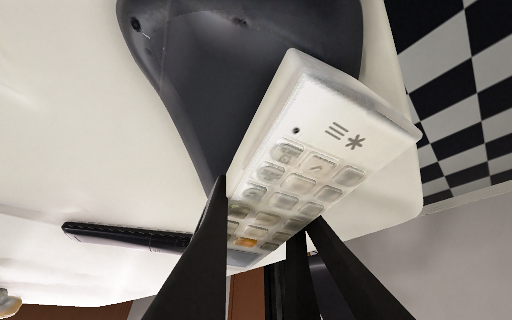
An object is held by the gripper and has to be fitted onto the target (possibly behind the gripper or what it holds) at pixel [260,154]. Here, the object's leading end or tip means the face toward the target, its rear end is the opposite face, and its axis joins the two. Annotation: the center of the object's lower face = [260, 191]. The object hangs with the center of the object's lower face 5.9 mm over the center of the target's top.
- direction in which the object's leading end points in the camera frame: [-0.02, -0.69, 0.73]
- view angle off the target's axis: 46°
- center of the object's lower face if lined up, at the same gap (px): [260, 163]
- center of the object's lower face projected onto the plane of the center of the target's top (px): [260, 183]

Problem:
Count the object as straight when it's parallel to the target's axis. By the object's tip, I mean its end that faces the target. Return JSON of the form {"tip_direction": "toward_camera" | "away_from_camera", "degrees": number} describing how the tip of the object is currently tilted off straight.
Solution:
{"tip_direction": "away_from_camera", "degrees": 4}

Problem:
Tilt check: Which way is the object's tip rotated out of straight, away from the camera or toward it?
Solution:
The tip is rotated 4° away from the camera.

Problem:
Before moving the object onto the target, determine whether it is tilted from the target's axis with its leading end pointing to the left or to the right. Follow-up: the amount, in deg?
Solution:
left, 1°

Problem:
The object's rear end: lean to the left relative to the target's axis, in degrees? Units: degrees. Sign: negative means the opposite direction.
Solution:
-1

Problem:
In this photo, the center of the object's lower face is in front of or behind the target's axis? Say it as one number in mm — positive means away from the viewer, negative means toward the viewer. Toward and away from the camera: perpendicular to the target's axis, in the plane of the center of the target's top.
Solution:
23.9

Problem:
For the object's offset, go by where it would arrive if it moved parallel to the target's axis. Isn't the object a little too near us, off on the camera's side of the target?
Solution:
No
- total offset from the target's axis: 23.9 mm
